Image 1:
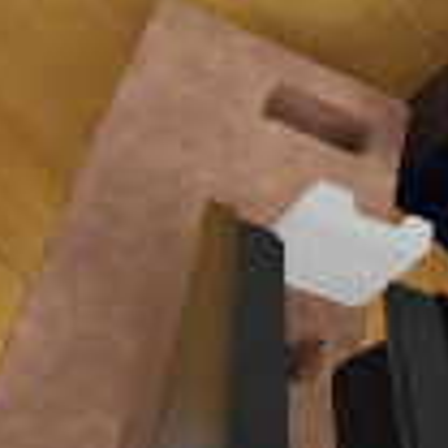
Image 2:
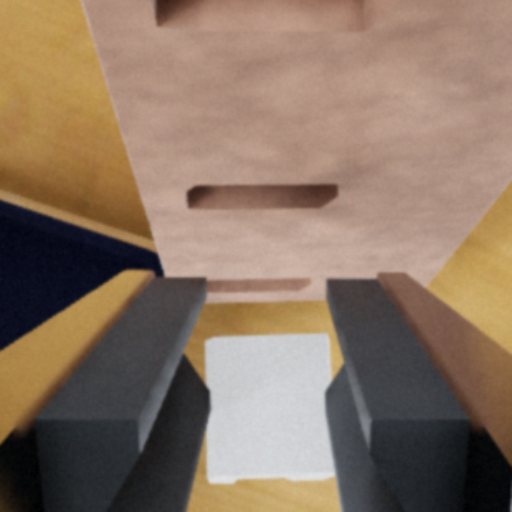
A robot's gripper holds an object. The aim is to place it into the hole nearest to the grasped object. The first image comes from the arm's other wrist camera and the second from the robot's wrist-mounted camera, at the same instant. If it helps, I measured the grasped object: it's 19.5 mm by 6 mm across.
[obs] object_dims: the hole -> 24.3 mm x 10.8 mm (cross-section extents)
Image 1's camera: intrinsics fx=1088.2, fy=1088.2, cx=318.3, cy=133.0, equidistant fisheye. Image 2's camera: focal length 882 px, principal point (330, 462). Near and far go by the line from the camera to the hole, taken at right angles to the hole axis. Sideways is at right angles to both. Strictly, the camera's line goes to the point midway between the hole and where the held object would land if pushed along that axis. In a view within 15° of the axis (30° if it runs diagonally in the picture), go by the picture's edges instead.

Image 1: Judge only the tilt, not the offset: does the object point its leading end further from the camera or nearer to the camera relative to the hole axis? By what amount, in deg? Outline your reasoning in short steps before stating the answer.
If it were straight, the object would be seen about 38° from end-on
It's seen about 30° from end-on
Its back end leans 38 - 30 = 8° nearer to the camera, so its leading end points further from the camera
Answer: 8° further
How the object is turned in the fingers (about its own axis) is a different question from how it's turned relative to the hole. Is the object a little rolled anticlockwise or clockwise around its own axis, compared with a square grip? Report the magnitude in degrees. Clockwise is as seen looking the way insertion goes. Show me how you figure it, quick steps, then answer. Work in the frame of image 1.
Across its leading end, its midline runs from (252, 253) to (366, 293)
Square in the fingers, that would run from (252, 251) to (366, 294)
So it's rolled about 2° anticlockwise
Answer: 2° anticlockwise
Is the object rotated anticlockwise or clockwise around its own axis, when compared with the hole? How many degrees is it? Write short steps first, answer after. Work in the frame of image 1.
Across its leading end, its midline runs from (252, 253) to (366, 293)
Matched to the hole, that would run from (253, 249) to (366, 297)
So it's rolled about 4° anticlockwise
Answer: 4° anticlockwise
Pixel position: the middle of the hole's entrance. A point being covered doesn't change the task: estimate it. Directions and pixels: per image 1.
(257, 339)
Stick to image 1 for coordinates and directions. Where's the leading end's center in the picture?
(310, 273)
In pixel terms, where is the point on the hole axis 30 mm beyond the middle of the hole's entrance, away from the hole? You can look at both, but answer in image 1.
(325, 252)
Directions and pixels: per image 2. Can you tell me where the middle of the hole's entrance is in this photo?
(262, 197)
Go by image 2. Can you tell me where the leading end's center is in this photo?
(268, 341)
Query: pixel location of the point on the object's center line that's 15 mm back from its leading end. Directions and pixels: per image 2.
(270, 433)
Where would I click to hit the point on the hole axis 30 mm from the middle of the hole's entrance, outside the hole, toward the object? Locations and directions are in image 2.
(271, 383)
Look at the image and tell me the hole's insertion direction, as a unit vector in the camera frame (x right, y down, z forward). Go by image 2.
[-0.05, -1.00, 0.06]
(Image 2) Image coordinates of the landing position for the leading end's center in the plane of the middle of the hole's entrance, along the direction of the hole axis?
(261, 197)
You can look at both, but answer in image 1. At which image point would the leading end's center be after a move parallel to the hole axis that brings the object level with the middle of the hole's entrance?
(259, 338)
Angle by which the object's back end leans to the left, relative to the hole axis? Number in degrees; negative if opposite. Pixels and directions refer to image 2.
1
